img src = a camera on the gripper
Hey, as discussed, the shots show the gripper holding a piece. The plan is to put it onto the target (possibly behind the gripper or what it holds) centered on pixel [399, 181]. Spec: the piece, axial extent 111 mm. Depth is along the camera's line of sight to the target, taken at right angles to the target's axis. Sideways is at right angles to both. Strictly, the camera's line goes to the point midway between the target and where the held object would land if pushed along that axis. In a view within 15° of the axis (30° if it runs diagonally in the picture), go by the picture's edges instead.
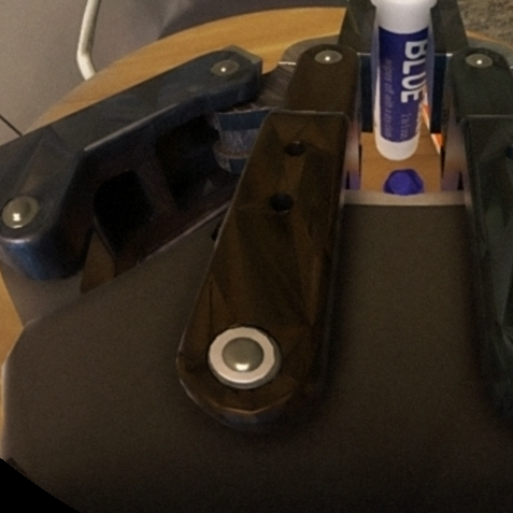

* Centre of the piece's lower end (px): x=396, y=142
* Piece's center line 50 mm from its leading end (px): x=400, y=73
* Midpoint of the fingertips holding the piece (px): x=402, y=23
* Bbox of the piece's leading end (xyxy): [376, 124, 417, 160]
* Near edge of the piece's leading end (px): x=406, y=159
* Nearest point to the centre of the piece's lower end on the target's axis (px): x=381, y=153
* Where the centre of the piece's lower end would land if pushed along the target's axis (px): x=412, y=171
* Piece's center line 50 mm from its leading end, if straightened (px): x=358, y=70
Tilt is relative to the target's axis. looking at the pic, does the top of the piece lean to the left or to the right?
right
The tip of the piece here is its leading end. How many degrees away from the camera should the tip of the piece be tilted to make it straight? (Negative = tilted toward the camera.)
-10°
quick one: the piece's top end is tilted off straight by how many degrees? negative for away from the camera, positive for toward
+10°
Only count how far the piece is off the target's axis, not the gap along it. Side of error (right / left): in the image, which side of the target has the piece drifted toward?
Right
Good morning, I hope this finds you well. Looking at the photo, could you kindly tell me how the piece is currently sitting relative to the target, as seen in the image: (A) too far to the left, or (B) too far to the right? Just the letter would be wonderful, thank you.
B
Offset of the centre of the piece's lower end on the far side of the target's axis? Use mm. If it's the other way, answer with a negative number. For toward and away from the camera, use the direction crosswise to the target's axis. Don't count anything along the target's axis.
1
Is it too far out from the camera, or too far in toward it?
Too far out from the camera, 1 mm.
